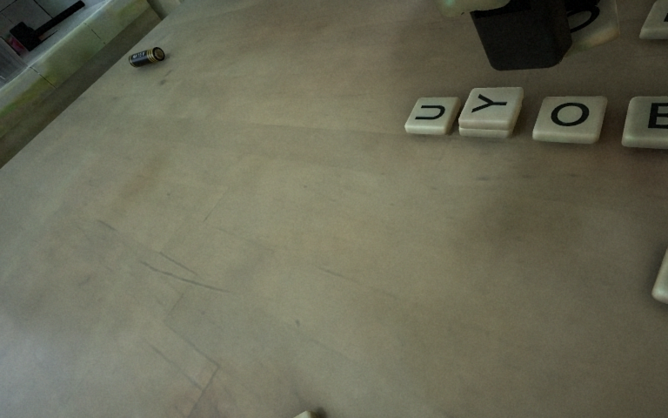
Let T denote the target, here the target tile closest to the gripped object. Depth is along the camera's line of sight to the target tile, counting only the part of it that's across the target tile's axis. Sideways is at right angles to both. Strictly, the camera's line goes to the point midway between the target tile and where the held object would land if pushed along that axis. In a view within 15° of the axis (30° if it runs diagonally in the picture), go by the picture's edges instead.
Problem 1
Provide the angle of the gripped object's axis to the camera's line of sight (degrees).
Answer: 57

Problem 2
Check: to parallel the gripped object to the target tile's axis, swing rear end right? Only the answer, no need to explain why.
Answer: yes

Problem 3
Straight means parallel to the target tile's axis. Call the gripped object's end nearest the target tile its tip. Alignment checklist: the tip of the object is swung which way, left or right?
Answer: right

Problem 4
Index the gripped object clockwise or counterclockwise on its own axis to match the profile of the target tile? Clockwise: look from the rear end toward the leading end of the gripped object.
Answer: clockwise

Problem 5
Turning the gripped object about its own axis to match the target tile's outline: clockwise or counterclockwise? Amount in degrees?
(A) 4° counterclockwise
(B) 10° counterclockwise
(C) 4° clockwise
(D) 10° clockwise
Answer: D

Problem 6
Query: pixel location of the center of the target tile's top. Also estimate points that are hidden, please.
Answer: [569, 113]

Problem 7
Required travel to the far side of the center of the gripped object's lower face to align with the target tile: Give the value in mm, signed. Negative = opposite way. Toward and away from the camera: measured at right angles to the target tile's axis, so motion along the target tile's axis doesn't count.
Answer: -6.5

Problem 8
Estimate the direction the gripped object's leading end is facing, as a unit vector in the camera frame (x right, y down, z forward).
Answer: [0.62, 0.54, 0.56]

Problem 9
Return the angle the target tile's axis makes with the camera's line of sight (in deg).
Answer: 48

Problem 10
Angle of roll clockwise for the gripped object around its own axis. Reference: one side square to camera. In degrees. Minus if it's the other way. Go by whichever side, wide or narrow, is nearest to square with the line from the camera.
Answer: 6

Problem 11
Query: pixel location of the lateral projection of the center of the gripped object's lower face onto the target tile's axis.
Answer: [579, 47]

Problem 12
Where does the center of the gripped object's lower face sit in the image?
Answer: [576, 34]

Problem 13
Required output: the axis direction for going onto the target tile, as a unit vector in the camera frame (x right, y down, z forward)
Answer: [0.40, 0.56, 0.73]

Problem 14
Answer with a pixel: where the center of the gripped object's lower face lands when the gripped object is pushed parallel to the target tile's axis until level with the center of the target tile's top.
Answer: [567, 101]

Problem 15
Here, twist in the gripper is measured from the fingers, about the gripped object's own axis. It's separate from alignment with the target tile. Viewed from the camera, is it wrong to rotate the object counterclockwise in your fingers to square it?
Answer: Yes

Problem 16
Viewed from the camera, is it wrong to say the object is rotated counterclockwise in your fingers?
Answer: No
